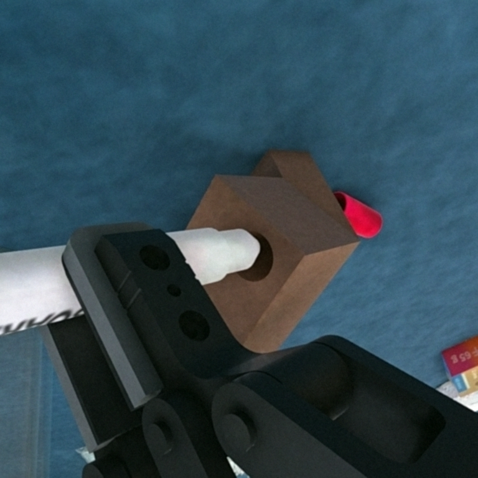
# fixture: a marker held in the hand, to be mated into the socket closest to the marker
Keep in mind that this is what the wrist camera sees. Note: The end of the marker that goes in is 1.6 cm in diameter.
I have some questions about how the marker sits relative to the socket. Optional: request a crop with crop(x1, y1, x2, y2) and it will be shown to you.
crop(160, 180, 310, 330)
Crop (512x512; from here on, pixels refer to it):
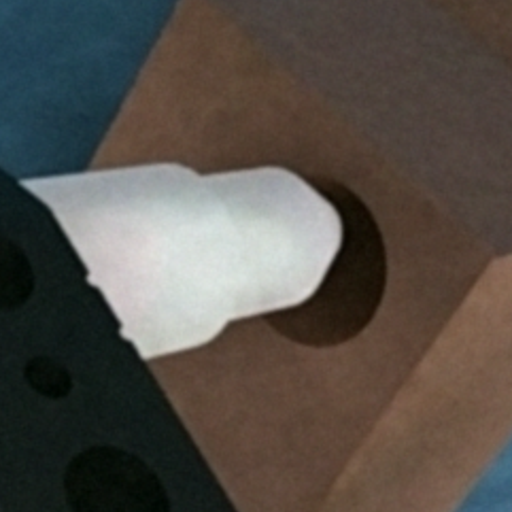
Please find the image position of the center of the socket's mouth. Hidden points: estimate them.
(311, 260)
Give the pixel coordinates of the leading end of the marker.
(317, 229)
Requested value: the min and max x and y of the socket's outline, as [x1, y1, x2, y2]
[241, 173, 386, 347]
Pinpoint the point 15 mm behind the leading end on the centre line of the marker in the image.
(206, 250)
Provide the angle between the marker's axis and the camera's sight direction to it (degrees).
41°
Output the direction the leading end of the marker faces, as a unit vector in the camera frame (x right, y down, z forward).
[0.67, -0.11, 0.73]
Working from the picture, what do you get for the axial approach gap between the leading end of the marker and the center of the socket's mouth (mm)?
2 mm
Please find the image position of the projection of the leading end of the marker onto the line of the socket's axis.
(300, 263)
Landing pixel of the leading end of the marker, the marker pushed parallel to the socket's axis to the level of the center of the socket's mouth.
(328, 227)
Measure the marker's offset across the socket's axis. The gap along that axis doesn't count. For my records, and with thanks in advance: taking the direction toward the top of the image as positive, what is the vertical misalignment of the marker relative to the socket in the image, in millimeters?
+3 mm
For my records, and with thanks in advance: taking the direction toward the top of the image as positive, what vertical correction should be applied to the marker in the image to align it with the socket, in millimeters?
-3 mm
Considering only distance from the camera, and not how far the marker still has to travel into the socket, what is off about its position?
It is too close to the camera
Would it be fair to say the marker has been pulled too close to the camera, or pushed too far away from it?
pulled
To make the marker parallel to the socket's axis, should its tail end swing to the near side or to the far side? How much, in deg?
near side, 8°
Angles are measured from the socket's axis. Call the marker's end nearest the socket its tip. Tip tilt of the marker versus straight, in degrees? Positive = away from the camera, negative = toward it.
-8°
